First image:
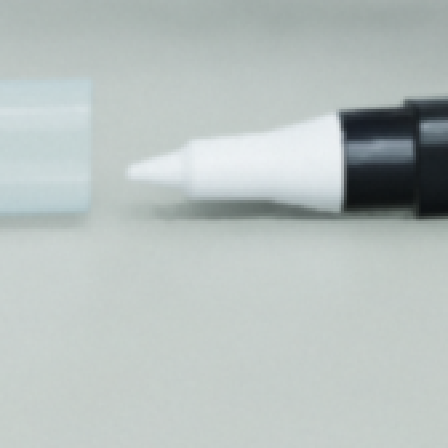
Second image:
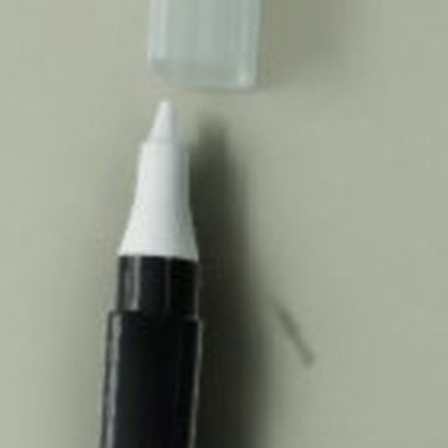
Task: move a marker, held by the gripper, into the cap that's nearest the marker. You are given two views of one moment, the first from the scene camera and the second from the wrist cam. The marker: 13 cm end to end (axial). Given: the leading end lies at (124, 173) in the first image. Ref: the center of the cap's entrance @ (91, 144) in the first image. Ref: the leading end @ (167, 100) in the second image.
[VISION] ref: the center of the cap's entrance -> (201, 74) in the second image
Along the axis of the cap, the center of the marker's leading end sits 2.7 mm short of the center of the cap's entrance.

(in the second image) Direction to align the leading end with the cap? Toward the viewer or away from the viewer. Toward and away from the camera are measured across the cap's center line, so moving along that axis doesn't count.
toward

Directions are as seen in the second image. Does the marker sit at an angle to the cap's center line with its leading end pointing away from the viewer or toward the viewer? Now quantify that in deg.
1° away

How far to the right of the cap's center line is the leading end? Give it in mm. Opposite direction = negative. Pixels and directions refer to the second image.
-3.3

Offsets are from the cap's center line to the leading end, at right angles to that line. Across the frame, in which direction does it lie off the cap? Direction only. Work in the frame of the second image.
left

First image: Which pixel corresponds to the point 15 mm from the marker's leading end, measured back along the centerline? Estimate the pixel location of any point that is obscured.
(309, 163)

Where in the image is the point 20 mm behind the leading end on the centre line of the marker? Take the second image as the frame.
(157, 283)

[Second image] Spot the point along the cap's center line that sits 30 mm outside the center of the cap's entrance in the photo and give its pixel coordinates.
(179, 356)

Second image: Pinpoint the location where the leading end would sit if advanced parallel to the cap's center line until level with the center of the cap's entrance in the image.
(168, 76)

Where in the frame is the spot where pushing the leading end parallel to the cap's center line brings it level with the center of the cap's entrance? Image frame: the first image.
(90, 174)
